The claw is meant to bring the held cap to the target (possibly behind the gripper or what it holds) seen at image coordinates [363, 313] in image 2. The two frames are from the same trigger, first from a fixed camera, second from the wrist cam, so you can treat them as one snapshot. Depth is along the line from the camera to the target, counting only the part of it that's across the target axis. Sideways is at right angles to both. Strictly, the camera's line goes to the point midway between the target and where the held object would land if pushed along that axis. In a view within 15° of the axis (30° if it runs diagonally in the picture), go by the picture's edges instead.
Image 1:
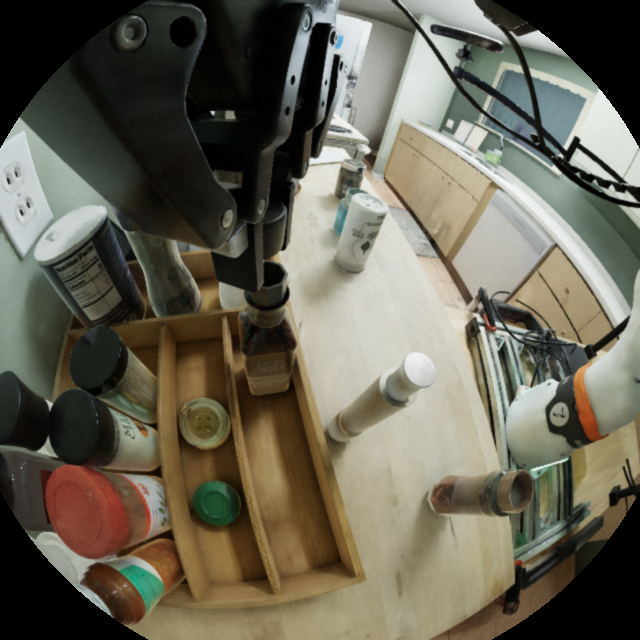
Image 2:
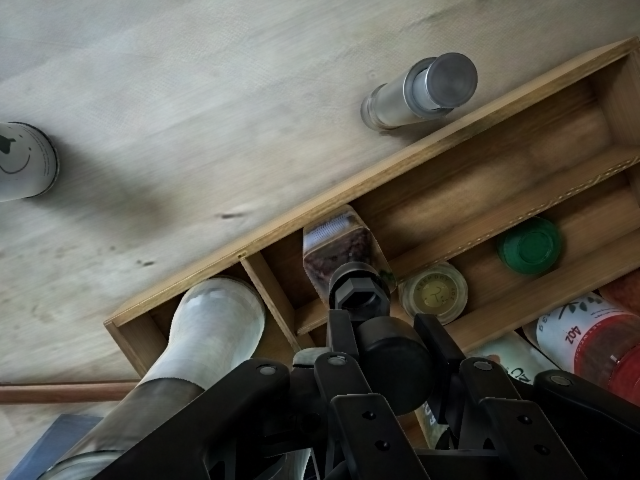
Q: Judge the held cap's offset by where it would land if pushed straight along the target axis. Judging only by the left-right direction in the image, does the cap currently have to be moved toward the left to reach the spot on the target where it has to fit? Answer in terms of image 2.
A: Yes
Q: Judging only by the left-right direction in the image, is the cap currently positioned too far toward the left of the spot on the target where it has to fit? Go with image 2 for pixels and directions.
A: No
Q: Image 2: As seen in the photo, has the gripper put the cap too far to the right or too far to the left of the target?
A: It has put it too far to the right.
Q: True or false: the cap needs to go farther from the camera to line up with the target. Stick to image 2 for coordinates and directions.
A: False
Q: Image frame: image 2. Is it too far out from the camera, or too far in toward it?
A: Too far out from the camera, 7 mm.
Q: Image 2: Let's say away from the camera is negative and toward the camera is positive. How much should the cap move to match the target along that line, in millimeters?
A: +7 mm
